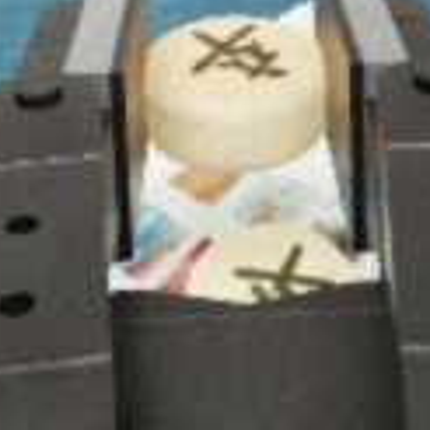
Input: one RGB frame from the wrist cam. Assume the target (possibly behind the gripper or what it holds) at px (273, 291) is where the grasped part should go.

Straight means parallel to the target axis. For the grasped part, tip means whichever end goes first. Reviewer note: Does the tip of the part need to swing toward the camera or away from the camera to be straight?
The tip needs to swing 11° away from the camera.
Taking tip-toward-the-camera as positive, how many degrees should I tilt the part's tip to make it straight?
-11 degrees
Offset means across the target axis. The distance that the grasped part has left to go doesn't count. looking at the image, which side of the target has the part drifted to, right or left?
left
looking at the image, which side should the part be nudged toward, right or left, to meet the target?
right
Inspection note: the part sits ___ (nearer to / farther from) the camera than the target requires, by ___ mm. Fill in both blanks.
Farther from, 5.2 mm
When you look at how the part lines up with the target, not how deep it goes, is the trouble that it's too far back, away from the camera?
Yes
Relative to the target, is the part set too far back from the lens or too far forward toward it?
Too far back from the lens, 5.2 mm.
